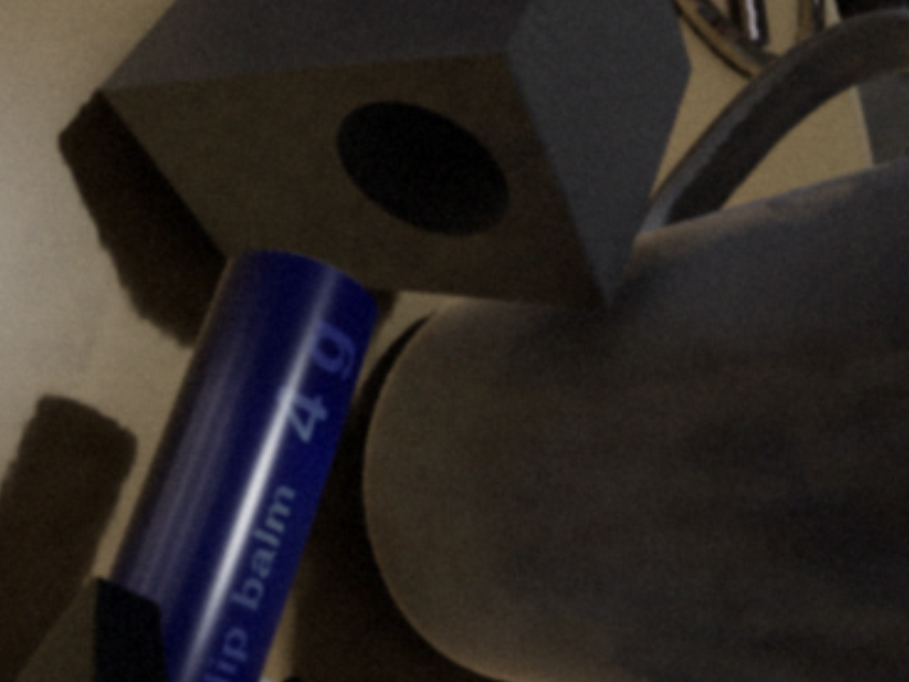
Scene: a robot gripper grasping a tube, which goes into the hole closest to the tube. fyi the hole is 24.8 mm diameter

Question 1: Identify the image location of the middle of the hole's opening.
(420, 172)
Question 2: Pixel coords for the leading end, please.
(302, 289)
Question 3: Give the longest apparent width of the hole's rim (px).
187
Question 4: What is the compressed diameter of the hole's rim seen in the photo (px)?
112
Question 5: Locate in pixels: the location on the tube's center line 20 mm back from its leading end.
(248, 443)
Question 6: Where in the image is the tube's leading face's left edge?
(227, 261)
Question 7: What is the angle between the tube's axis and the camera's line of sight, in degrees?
65
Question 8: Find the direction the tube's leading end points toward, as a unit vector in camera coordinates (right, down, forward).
[0.31, -0.86, 0.41]
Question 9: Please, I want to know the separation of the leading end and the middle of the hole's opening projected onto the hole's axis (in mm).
24.7
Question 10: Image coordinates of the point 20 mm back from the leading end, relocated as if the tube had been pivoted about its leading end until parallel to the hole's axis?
(219, 427)
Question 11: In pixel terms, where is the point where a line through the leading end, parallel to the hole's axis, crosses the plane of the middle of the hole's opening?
(387, 147)
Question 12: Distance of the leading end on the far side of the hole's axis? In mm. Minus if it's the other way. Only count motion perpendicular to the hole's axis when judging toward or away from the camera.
-1.1
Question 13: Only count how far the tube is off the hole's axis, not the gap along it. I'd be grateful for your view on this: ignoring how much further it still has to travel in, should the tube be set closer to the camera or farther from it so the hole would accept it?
farther
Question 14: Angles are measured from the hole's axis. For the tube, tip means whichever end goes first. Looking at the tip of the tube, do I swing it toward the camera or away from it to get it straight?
Away
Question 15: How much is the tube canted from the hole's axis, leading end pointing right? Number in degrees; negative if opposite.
-11
